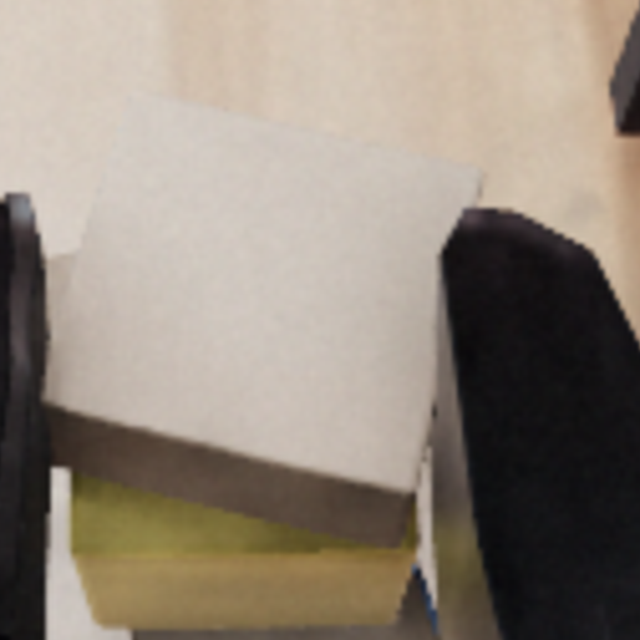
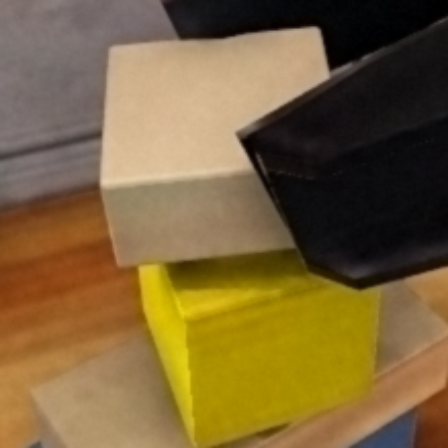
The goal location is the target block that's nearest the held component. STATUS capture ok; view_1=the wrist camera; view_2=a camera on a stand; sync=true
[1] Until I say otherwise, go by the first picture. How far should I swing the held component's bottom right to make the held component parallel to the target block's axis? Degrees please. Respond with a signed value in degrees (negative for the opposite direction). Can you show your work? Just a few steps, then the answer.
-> Bottom at [260, 354]
10 mm back along its center line: [264, 302]
If it were straight, that would be at [261, 309]
The difference has a component of 2.4 px right
At about 12.75 px/mm, that's 2.4 / 12.75 = 0.2 mm
Its top leans asin(0.2 / 10) = 1° that way, so its bottom points left
Answer: 1
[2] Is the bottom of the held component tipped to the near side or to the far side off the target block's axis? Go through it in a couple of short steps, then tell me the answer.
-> If it were straight, the held component would be seen about 21° from end-on
It's seen about 24° from end-on
Its top leans 24 - 21 = 3° to the far side, so its bottom points to the near side
Answer: near side
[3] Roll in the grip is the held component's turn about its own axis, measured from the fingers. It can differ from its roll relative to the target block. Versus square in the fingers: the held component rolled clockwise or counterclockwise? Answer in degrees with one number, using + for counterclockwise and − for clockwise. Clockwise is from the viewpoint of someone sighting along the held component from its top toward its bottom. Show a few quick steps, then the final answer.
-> Across its bottom, its midline runs from [89, 312] to [435, 394]
Square in the fingers, that would run from [82, 351] to [438, 354]
So it's rolled about 14° clockwise
Answer: -14
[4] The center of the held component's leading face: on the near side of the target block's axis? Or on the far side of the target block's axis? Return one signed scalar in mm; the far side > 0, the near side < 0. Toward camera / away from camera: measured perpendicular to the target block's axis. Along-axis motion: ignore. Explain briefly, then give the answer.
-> The first picture: bottom at [260, 354], target block at [240, 401]
The second picture: bottom at [229, 181], target block at [250, 215]
Let g be the gap along the axis, d the offset away from the first picture's camera, and s the offset to the right in the first picture
s ≈ 1.6 mm
In the first picture it looks 3.9 mm out along the axis: 0.33 g + 0.94 d - 0.01 s = 3.9
In the second picture it looks 4.7 mm out along the axis: 0.74 g - 0.18 d + 0.65 s = 4.7
Solving: g = 5.5 mm, d = 2.2 mm
Answer: 2.2
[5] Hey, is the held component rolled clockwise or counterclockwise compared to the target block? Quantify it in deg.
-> 15° clockwise
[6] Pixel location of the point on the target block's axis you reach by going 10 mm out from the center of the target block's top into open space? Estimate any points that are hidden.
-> [240, 359]
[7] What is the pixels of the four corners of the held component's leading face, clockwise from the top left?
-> [136, 168], [466, 245], [400, 554], [39, 466]
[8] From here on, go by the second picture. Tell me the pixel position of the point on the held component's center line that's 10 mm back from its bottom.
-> [222, 122]
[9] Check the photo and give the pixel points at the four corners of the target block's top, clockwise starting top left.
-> [124, 173], [306, 131], [386, 260], [181, 317]
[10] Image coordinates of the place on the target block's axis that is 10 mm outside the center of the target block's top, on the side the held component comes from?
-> [248, 159]
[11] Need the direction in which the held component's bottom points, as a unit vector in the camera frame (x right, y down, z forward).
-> [0.02, 0.79, 0.62]
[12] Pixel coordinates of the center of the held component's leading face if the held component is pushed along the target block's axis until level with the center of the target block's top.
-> [231, 211]
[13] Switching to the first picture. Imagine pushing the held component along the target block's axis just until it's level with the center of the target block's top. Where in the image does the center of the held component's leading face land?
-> [260, 377]
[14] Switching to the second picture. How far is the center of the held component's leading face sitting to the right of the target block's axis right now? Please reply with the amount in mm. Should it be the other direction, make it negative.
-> -2.6
